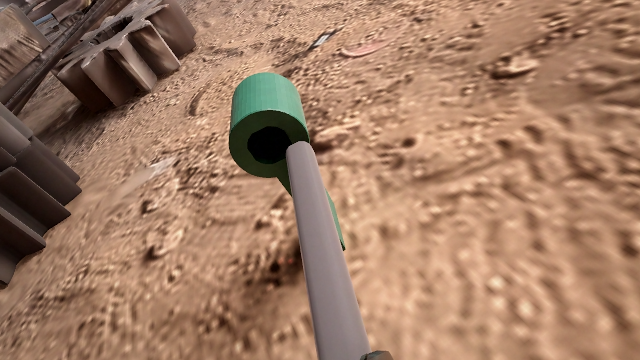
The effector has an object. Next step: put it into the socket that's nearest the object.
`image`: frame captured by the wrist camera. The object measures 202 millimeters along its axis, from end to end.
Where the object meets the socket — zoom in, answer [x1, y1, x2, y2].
[210, 90, 370, 250]
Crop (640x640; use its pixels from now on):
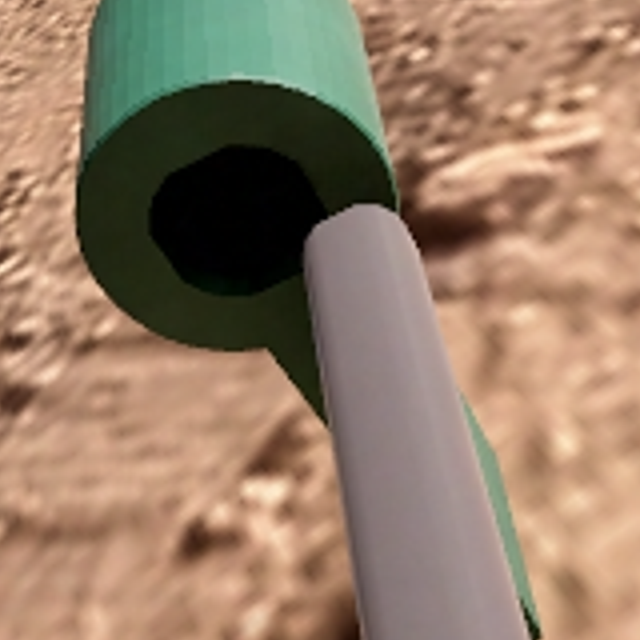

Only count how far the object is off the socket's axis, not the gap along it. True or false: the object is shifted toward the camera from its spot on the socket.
True

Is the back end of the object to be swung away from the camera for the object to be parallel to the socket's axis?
yes

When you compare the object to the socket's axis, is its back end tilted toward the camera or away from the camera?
toward

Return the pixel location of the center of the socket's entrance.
[239, 223]

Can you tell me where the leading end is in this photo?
[360, 256]

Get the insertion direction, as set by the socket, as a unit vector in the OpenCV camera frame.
[-0.14, -0.59, 0.79]

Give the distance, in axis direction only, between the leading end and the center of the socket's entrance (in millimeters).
9.2 mm

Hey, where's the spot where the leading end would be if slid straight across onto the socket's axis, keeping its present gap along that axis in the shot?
[243, 280]

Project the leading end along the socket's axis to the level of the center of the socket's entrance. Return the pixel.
[350, 201]
